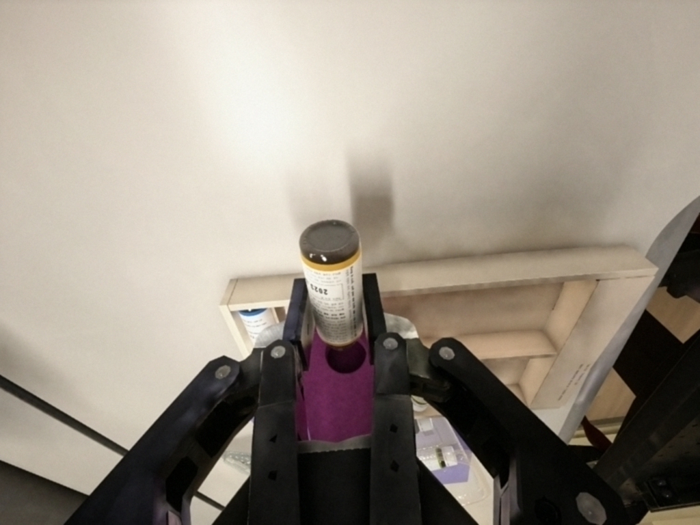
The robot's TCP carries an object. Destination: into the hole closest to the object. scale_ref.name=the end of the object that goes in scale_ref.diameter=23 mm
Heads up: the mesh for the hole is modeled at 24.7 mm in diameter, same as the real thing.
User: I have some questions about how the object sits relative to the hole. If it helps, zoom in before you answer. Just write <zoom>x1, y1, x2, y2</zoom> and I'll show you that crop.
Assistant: <zoom>240, 220, 440, 420</zoom>
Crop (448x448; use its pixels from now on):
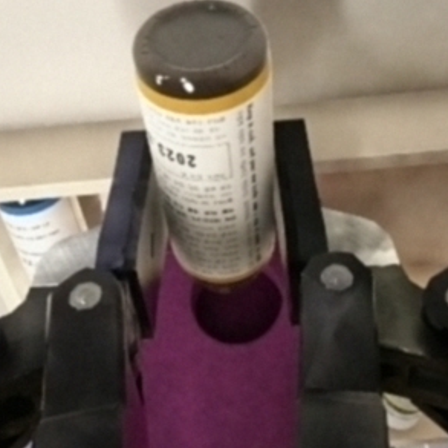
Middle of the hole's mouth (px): [236, 296]
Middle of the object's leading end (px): [226, 262]
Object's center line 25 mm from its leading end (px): [219, 199]
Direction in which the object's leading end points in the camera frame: [0.05, 0.71, 0.70]
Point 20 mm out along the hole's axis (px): [228, 267]
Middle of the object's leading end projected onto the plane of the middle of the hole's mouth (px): [235, 297]
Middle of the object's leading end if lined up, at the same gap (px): [227, 262]
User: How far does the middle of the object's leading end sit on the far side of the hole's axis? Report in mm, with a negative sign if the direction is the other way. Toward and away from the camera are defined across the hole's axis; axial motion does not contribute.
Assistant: 0
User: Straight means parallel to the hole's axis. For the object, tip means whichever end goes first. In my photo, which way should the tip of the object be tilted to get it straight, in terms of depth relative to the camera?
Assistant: Away from the camera
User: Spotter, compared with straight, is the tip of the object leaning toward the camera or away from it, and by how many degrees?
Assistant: Toward the camera, 8°
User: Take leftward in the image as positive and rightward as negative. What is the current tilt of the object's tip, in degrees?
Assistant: 4°
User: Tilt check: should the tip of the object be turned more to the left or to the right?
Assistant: right
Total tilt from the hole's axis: 9°
